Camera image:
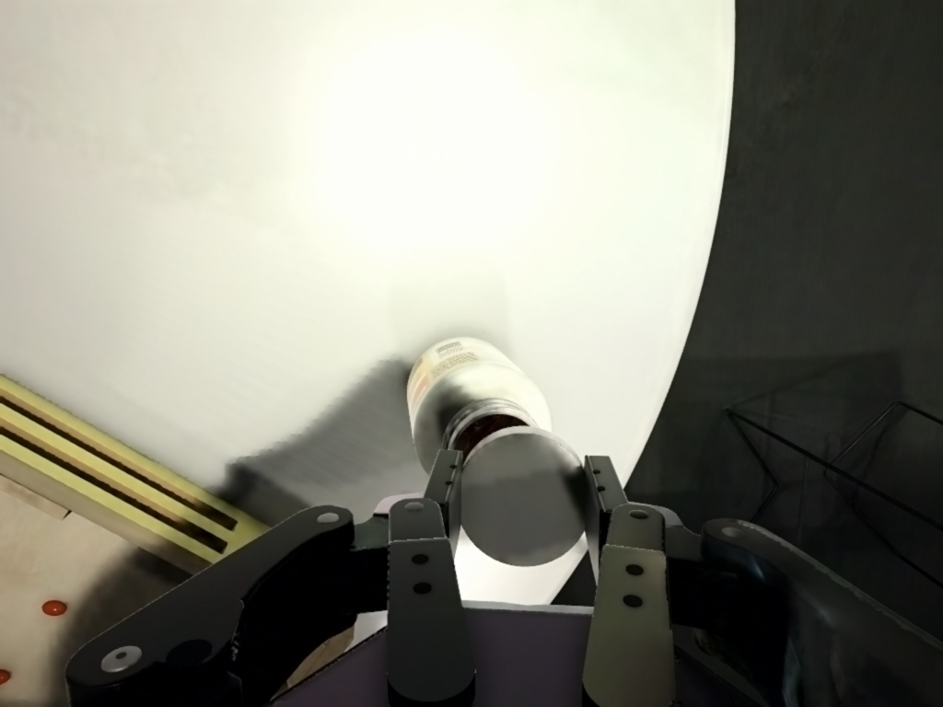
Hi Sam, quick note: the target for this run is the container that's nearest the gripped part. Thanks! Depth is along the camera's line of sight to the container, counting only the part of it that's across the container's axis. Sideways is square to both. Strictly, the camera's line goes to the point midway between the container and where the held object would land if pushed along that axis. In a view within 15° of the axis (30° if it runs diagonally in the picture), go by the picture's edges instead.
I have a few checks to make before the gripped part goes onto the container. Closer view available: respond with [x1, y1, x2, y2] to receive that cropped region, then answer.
[410, 360, 630, 580]
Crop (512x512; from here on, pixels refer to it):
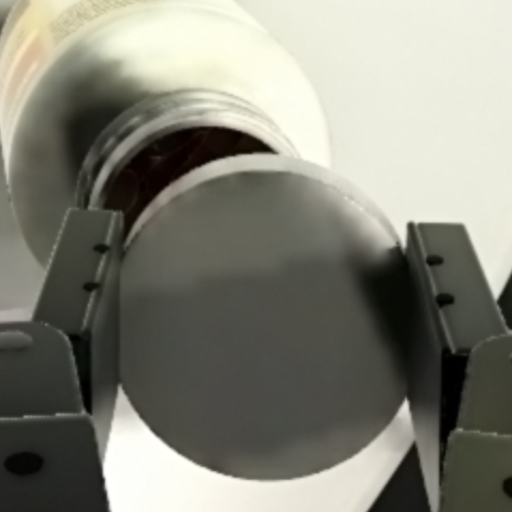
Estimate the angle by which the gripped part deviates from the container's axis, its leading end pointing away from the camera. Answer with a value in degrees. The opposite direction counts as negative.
+15
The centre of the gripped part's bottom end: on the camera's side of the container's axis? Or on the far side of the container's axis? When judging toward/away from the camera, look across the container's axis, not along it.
Far side
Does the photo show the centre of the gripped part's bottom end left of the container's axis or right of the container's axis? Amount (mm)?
Right, 2 mm
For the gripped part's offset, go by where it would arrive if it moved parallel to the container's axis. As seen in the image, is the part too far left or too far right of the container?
Too far right
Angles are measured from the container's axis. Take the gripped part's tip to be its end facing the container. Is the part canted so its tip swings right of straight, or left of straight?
Right
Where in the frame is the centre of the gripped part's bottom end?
(263, 303)
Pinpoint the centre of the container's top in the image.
(204, 224)
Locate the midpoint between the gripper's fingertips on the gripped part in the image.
(262, 287)
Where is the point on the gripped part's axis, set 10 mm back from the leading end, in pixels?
(263, 324)
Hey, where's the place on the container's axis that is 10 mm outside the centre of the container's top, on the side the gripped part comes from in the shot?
(217, 249)
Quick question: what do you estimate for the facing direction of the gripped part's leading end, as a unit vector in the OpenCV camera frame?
[0.08, -0.04, 1.00]
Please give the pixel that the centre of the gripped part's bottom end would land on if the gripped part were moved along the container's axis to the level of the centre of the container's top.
(218, 224)
